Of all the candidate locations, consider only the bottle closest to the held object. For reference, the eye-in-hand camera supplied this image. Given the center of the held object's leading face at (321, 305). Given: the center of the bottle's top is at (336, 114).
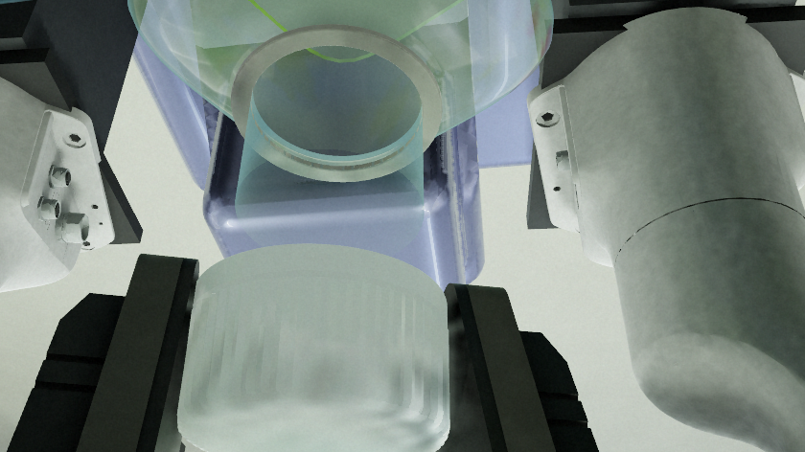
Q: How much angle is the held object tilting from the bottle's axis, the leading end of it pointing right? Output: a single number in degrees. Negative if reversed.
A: 0
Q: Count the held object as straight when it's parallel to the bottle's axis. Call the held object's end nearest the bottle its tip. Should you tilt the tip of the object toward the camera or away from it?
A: away
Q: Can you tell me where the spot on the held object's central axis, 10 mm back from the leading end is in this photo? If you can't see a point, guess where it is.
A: (316, 379)
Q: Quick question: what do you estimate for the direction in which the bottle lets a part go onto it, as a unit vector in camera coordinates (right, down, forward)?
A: [0.02, -0.81, 0.59]
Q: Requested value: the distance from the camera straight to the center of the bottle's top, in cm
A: 12.8 cm
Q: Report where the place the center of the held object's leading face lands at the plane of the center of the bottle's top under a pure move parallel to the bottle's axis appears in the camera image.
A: (334, 113)
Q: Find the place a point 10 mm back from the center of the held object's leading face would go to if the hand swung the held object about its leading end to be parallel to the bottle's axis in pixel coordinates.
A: (315, 375)
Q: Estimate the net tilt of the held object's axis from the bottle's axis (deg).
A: 7
